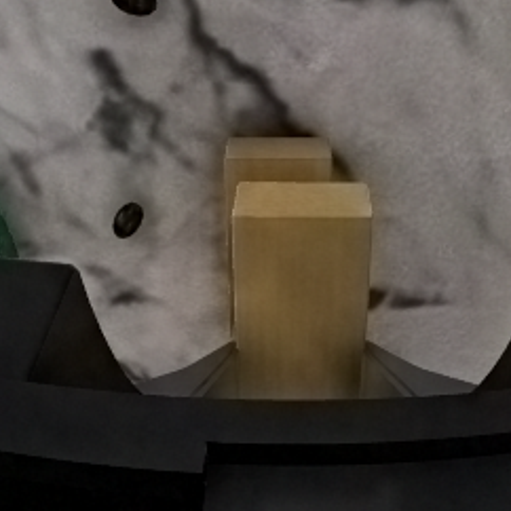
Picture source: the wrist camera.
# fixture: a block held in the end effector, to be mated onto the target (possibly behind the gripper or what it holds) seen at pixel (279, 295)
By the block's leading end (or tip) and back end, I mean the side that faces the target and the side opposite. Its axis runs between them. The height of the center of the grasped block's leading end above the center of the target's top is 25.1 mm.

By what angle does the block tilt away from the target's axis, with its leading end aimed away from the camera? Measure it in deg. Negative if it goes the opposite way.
-3
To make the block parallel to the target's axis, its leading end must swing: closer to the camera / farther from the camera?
farther
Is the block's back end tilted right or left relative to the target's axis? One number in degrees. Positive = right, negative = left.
-1
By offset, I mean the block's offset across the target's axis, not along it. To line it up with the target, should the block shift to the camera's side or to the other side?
the other side
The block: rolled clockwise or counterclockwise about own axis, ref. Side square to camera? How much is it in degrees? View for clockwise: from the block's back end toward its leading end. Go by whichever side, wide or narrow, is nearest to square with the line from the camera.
clockwise, 1 deg
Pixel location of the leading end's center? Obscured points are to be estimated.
[300, 333]
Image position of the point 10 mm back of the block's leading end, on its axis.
[300, 361]
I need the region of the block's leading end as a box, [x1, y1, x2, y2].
[237, 180, 367, 449]
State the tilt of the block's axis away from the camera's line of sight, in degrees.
37 deg
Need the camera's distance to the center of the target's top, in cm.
19.2 cm
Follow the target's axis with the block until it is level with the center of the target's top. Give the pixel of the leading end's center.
[299, 276]
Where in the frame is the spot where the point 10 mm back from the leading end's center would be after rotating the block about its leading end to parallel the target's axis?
[301, 359]
